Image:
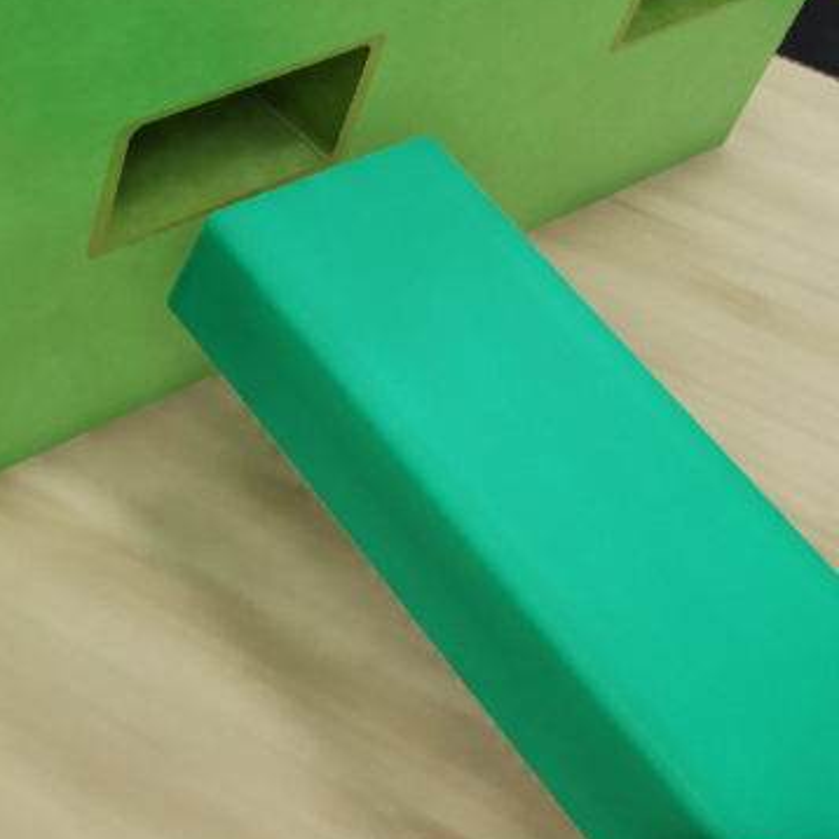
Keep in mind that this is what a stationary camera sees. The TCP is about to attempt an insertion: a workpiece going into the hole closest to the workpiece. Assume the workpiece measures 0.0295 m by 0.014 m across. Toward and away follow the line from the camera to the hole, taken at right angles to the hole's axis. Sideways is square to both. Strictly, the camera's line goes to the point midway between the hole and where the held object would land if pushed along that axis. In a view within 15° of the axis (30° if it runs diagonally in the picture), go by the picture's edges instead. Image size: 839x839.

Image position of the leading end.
(295, 214)

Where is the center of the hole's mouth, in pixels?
(238, 145)

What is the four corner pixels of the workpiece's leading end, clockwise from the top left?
(204, 209), (431, 126), (375, 217), (158, 303)

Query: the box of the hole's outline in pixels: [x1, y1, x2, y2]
[100, 41, 373, 250]

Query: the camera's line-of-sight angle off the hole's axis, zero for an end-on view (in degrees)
61

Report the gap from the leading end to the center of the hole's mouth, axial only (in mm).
9.1

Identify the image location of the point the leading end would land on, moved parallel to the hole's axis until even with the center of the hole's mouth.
(236, 158)

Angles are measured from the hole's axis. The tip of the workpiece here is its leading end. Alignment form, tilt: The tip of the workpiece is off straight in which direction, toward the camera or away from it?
The tip is off straight by 5° toward the camera.

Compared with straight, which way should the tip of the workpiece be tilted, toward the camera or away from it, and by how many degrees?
Away from the camera, 5°

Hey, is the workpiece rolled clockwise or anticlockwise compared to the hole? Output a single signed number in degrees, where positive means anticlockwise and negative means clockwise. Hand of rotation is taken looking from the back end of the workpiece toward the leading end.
-1

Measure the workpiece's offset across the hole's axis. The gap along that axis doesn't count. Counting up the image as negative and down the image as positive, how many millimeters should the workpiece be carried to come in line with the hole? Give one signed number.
-1.1 mm

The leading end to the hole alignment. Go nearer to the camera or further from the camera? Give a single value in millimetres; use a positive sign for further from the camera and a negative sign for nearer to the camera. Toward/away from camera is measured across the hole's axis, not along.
-1.6

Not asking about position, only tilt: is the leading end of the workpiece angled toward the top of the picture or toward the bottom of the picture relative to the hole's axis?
Up

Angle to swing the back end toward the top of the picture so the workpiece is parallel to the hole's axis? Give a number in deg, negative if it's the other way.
6
